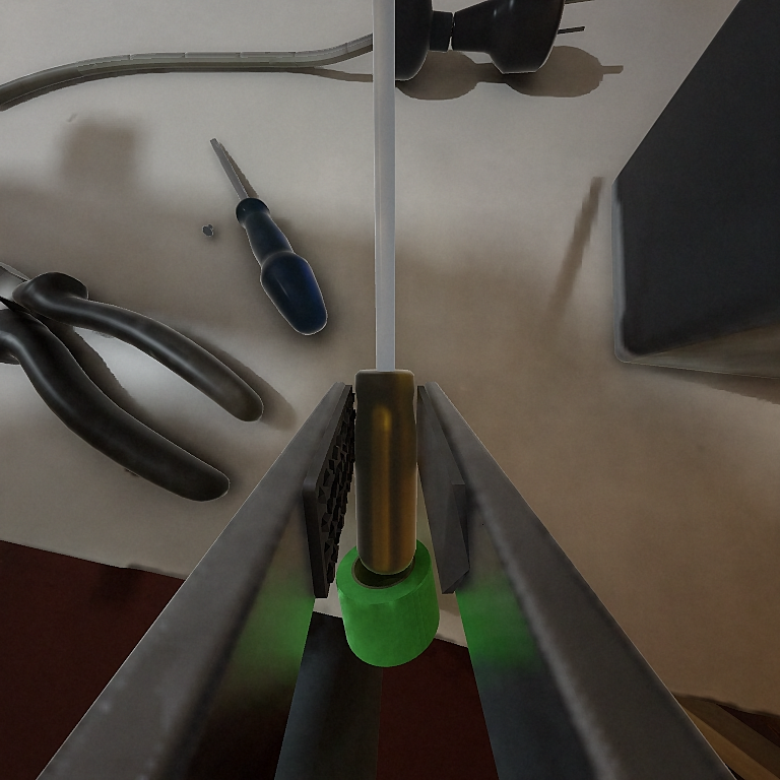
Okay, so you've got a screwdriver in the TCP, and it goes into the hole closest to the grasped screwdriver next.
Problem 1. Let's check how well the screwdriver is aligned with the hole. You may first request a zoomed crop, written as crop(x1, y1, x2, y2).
crop(230, 380, 500, 650)
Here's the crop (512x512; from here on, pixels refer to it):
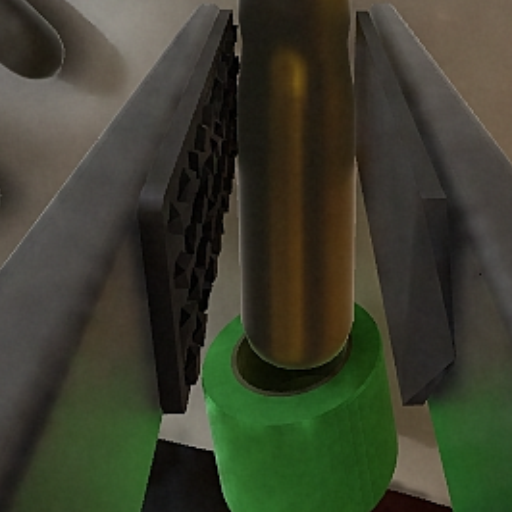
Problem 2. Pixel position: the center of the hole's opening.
(291, 347)
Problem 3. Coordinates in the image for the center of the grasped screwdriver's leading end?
(297, 337)
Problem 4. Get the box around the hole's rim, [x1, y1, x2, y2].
[235, 310, 347, 392]
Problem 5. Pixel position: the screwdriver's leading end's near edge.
(304, 376)
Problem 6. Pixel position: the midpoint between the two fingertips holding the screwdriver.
(295, 74)
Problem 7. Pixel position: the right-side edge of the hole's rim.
(346, 333)
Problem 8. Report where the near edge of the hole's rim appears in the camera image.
(298, 390)
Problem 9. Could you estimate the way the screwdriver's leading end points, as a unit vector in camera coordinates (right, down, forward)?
[0.01, 0.99, 0.16]
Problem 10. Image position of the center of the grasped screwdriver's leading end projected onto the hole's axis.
(288, 331)
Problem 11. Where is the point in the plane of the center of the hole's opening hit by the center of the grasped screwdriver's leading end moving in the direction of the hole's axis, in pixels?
(300, 353)
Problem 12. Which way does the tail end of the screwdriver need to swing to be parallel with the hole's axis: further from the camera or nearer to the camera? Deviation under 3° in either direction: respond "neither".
further
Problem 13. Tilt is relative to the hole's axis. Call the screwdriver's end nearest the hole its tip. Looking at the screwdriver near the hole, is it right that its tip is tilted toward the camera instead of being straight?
No
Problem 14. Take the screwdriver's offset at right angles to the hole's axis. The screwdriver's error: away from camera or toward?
Toward the camera.
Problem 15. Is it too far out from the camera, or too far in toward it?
Too far in toward the camera, 2.2 mm.
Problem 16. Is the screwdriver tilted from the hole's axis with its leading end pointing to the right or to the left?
left
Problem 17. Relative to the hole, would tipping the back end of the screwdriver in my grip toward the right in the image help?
No
